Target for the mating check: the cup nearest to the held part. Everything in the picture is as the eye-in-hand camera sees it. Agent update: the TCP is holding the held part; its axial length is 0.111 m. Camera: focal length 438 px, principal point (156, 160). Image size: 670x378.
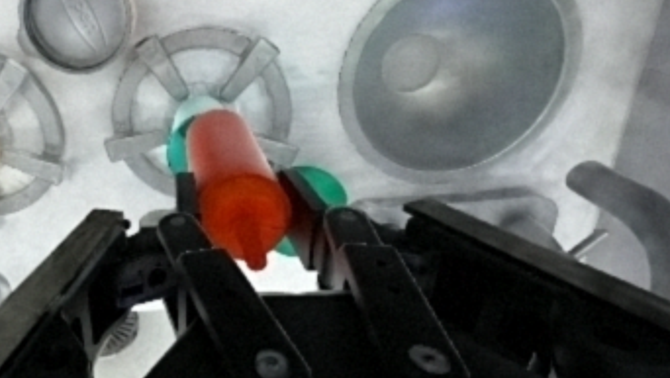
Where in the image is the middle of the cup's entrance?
(208, 153)
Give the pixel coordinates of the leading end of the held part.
(217, 139)
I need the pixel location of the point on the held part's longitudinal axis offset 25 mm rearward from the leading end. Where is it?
(223, 156)
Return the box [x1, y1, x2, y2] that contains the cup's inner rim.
[168, 115, 248, 189]
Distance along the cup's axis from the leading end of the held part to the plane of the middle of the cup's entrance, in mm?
Can't tell exactly from this far: probably 8 to 35 mm. A closer look would help.
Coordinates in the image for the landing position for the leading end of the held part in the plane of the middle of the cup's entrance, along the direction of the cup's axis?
(215, 130)
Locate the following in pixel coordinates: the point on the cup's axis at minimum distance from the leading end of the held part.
(210, 163)
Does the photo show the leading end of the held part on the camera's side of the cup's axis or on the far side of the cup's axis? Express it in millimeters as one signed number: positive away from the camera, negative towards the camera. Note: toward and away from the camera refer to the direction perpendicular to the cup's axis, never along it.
-12.1
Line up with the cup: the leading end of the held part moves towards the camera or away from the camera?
Away
